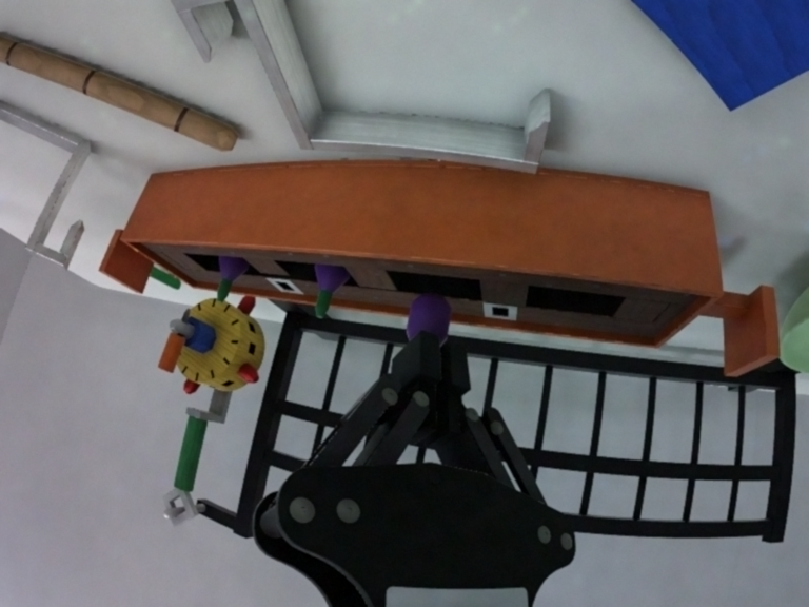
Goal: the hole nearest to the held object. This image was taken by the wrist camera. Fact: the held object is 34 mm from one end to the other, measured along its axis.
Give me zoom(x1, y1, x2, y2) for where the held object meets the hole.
zoom(360, 210, 520, 370)
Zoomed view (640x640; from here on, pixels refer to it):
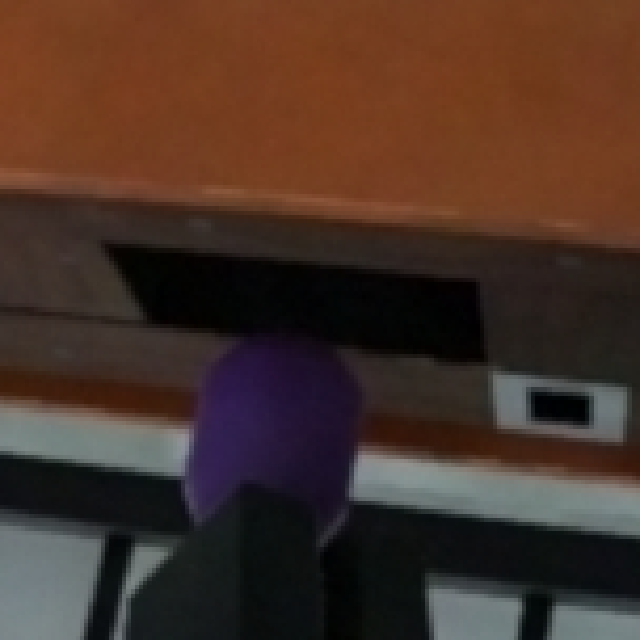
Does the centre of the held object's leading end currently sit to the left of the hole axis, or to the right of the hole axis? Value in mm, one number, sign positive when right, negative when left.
0.4
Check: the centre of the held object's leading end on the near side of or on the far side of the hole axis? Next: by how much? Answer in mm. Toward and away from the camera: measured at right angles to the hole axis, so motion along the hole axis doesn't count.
near side, 3.1 mm
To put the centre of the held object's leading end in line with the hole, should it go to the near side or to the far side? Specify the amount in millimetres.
far side, 3.1 mm
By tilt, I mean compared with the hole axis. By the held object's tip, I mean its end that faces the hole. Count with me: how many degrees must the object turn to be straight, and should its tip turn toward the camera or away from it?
7 degrees, toward the camera.
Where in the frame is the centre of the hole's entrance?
(297,307)
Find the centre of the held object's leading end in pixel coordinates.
(291,358)
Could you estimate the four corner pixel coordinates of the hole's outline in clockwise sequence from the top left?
(88,239), (480,280), (490,370), (142,329)
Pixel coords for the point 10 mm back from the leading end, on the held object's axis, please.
(273,454)
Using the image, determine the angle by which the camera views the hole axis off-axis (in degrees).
68°
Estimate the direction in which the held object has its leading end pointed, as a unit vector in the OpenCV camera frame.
[0.20, -0.88, 0.43]
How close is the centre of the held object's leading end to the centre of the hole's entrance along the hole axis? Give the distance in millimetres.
6.4 mm
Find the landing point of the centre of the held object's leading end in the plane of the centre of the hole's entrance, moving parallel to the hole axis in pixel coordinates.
(304,296)
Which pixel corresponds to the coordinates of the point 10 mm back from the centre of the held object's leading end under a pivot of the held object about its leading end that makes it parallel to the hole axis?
(272,459)
